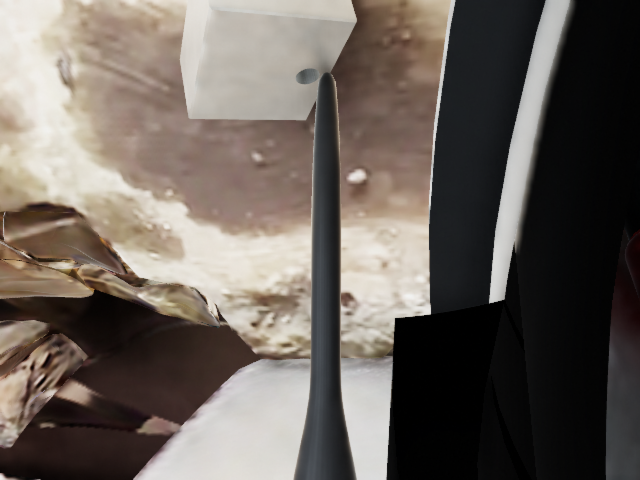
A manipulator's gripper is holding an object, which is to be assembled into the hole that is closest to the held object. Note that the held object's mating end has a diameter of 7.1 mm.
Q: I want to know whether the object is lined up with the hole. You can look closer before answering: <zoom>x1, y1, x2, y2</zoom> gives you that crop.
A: <zoom>250, 30, 380, 160</zoom>
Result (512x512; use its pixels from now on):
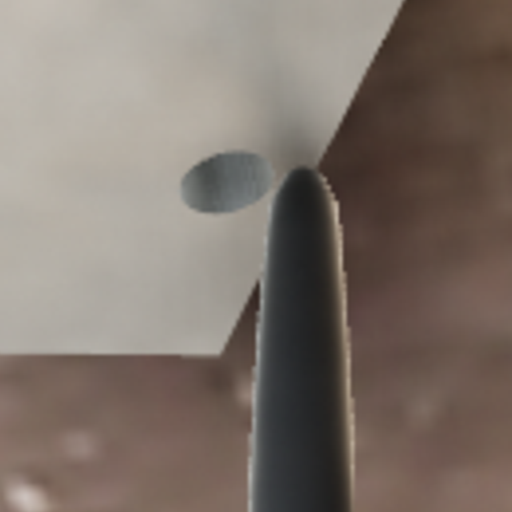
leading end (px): (303, 183)
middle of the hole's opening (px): (226, 183)
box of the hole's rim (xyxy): [179, 151, 273, 214]
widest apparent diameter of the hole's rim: 97 px
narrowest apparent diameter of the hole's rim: 59 px
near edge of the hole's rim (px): (218, 153)
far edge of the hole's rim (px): (234, 211)
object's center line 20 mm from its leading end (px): (302, 373)
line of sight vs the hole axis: 54°
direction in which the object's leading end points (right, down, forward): [0.01, -0.87, 0.49]
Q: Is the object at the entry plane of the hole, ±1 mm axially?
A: yes
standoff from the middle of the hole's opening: 0.9 mm
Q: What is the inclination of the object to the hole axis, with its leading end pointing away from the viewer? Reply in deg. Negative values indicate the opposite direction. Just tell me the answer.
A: 12
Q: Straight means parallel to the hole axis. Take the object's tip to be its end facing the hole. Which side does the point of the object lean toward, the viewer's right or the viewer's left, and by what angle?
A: The viewer's right, 11°
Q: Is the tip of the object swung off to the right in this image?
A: Yes.
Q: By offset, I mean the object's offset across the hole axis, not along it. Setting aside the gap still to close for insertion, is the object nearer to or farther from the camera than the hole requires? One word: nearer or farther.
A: farther
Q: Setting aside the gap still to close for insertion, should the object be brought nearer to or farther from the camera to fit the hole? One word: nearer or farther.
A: nearer
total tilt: 16°
